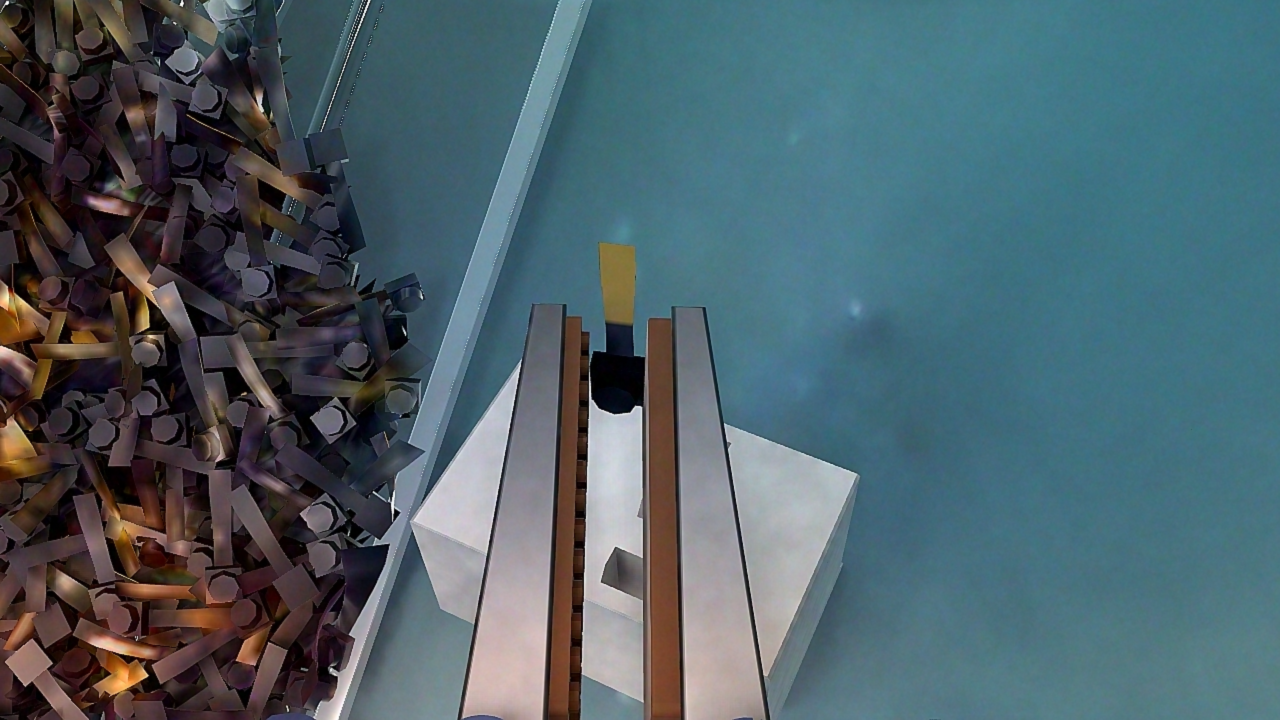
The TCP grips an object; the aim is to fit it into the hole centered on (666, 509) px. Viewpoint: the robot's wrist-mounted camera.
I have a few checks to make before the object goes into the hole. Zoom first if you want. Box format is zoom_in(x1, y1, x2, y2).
zoom_in(410, 90, 890, 570)
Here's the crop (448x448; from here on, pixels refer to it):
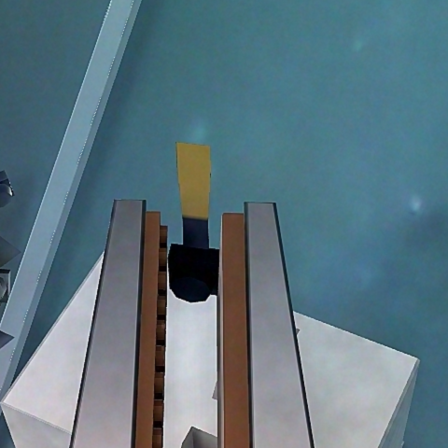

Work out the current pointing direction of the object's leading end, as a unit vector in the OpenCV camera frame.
[0.01, 0.64, 0.77]

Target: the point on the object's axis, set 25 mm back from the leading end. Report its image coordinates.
[190, 175]

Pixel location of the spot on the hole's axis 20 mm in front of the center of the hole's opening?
[238, 326]

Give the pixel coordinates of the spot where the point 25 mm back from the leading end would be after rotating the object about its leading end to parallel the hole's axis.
[186, 180]

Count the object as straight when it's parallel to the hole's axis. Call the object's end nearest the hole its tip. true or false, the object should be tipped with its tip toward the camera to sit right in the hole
false

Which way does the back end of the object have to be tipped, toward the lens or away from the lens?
Toward the lens

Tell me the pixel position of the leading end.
[194, 291]

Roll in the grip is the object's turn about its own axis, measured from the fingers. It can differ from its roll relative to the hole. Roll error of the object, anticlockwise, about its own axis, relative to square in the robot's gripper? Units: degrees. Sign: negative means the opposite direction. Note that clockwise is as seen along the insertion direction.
-10

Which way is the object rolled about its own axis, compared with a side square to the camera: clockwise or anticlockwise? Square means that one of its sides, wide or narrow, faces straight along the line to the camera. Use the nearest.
Clockwise

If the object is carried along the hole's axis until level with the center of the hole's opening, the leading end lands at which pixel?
[202, 402]

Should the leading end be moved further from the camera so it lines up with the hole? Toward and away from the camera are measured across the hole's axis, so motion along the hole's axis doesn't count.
Yes

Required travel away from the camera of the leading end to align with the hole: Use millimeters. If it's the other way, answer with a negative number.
1.9

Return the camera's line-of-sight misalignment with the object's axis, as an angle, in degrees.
38 degrees

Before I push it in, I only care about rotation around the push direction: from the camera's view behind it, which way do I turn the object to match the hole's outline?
Clockwise

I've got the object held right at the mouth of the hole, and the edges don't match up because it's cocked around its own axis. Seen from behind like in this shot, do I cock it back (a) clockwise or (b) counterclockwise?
a

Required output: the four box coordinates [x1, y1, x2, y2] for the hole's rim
[212, 367, 270, 412]

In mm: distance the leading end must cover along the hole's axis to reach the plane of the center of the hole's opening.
32.5 mm
